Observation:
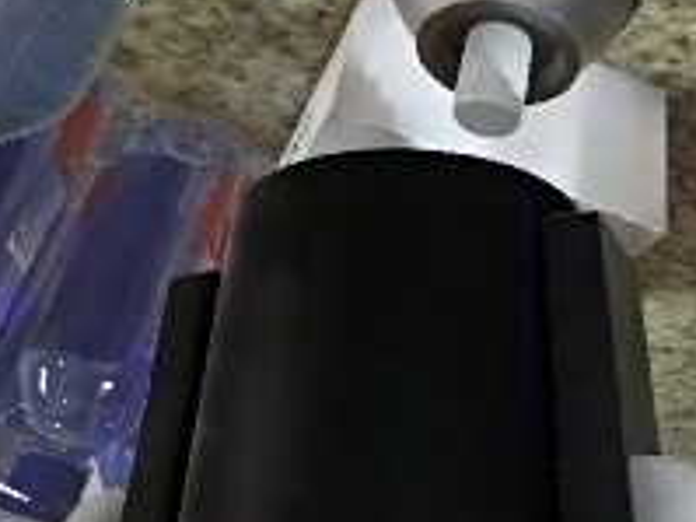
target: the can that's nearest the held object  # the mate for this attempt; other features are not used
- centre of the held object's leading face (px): [408, 230]
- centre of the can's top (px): [485, 121]
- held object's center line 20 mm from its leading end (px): [402, 377]
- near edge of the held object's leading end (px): [421, 148]
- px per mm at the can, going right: 5.9
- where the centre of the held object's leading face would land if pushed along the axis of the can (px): [437, 97]
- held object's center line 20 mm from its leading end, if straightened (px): [377, 370]

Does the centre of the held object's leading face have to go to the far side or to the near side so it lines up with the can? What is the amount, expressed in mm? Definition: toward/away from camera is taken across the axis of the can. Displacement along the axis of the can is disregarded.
3.8 mm to the far side

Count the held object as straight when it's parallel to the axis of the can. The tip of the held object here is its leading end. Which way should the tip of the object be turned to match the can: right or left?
Right

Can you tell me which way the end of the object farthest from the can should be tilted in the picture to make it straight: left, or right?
Left

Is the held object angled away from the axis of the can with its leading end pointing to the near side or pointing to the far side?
near side

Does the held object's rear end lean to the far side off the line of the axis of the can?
yes
